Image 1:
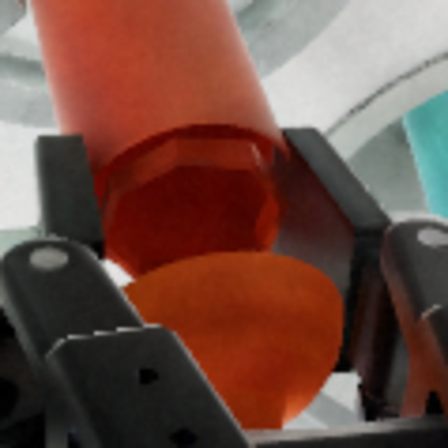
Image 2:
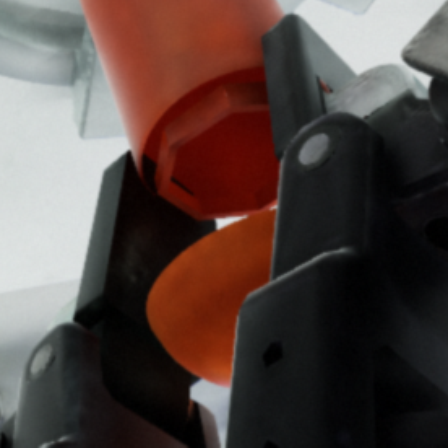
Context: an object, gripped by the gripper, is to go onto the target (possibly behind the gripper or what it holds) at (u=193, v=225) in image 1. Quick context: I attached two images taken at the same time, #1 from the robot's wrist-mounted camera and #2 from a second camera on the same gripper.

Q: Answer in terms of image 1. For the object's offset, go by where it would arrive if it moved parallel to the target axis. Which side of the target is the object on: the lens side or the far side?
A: the lens side

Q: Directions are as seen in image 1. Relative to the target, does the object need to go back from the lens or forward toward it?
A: Back from the lens, 4 mm.
